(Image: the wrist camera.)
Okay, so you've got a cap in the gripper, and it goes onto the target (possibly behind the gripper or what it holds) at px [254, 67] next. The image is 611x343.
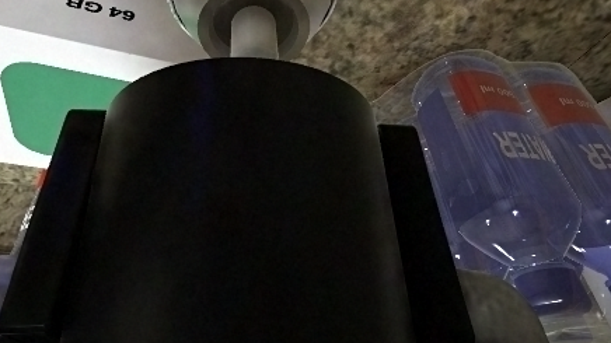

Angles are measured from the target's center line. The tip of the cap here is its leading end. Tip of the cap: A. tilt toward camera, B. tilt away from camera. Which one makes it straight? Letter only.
B
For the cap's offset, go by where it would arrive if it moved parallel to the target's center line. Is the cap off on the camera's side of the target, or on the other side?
the camera's side
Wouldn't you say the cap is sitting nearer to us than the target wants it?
Yes
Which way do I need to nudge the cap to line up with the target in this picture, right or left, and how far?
Right, 3.3 mm
